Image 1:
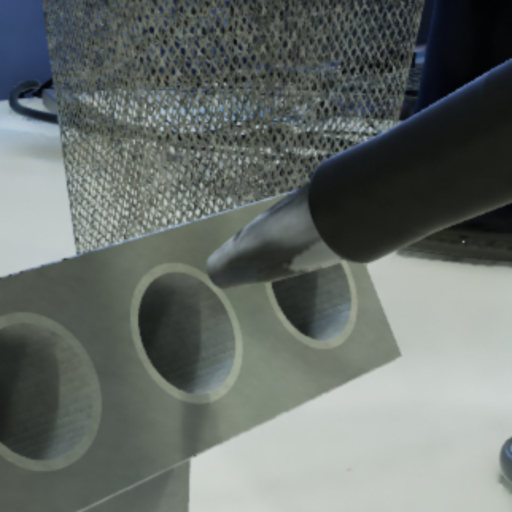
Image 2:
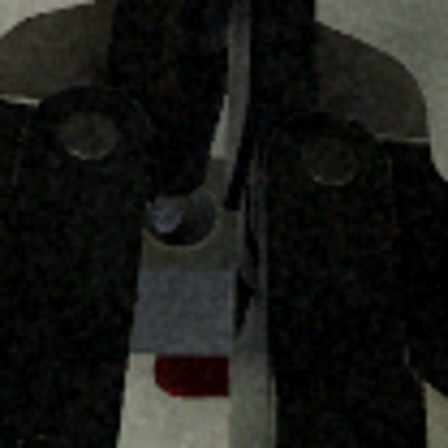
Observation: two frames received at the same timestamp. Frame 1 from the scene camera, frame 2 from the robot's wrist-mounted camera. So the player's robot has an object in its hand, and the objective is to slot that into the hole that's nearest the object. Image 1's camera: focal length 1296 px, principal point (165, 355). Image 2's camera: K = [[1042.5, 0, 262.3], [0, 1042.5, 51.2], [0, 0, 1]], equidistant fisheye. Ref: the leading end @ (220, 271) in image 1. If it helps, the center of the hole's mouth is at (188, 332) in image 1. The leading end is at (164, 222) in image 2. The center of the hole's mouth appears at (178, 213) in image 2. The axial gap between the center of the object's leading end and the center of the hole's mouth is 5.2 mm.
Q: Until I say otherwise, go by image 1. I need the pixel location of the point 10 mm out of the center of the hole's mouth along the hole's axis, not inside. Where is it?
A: (248, 307)
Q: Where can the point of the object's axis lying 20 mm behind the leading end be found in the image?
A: (351, 210)
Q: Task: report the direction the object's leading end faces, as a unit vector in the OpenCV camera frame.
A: [-0.63, 0.26, 0.73]
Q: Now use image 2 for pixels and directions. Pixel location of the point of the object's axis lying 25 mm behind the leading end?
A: (176, 151)
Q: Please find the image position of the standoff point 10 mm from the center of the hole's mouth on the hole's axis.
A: (183, 186)
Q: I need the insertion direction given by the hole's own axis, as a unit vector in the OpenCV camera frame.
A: [-0.15, 0.61, 0.78]
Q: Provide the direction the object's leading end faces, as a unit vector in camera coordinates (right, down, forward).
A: [-0.15, 0.60, 0.78]
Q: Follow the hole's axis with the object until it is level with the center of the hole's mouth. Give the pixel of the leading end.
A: (162, 236)
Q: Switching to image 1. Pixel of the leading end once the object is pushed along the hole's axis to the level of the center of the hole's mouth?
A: (190, 285)
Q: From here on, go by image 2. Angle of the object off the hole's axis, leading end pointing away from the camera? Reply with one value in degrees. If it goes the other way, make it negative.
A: 0.6
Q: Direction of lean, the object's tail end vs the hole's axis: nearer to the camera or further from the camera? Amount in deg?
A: 0.6 degrees nearer
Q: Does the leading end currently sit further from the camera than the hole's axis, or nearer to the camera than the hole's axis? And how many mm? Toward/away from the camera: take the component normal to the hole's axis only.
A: 5.4 mm nearer
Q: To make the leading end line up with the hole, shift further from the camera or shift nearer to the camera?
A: Further
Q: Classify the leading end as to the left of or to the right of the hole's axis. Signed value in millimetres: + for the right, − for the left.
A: -2.3
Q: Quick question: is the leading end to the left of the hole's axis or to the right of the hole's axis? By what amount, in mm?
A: 2.3 mm left
